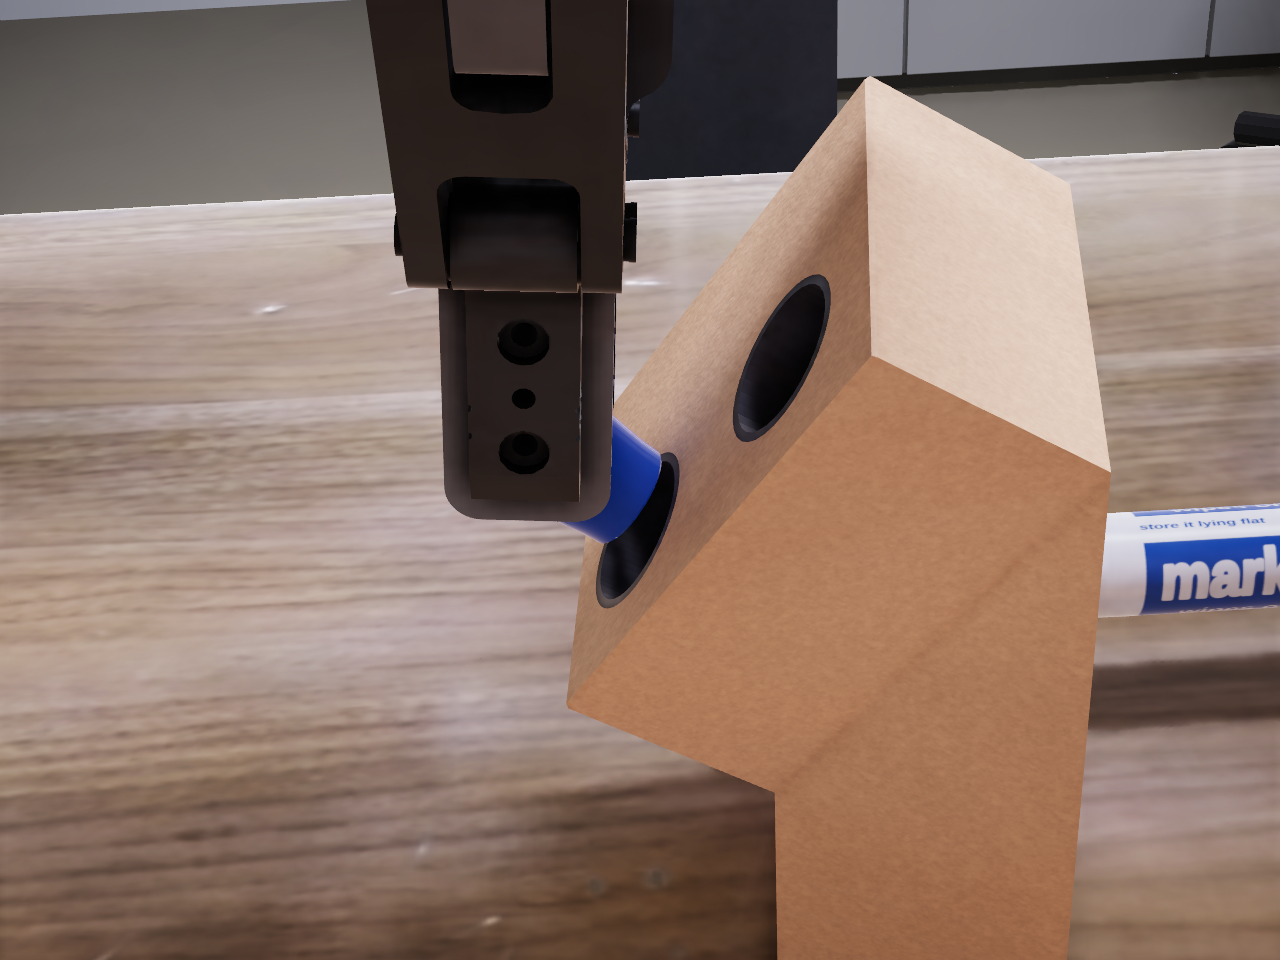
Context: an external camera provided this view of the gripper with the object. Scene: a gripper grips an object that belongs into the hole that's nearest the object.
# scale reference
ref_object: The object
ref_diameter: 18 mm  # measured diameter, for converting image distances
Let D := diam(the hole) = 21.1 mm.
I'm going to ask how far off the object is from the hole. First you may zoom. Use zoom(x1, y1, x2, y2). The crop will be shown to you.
zoom(540, 400, 830, 690)
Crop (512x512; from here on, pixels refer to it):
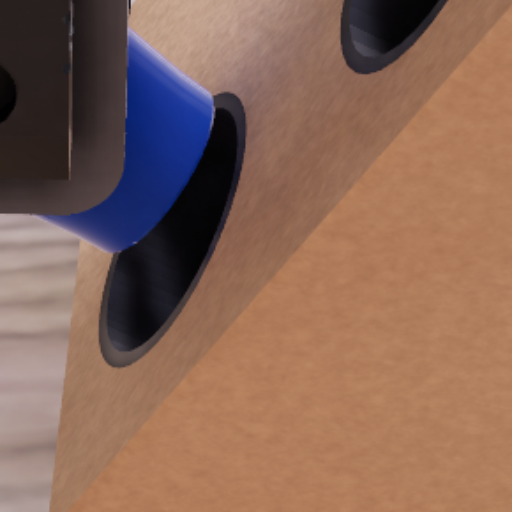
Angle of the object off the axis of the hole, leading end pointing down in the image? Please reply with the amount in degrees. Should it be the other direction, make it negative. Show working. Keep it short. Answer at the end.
Leading end at (159, 172)
10 mm back along its center line: (57, 108)
If it were straight, that would be at (49, 123)
The difference has a component of 17.4 px up in the image
At about 12.64 px/mm, that's 17.4 / 12.64 = 1.4 mm
Its back end leans asin(1.4 / 10) = 8° that way, so its leading end points down in the image
Answer: 8
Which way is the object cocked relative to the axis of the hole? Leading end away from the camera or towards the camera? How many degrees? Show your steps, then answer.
If it were straight, the object would be seen about 72° from end-on
It's seen about 72° from end-on
Its back end leans 72 - 72 = 0°
Answer: 0 deg
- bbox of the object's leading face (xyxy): [102, 90, 217, 255]
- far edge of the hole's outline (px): (134, 212)
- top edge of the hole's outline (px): (224, 108)
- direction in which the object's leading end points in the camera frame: [0.80, 0.51, 0.31]
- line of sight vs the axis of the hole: 72 deg
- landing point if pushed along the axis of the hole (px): (188, 186)
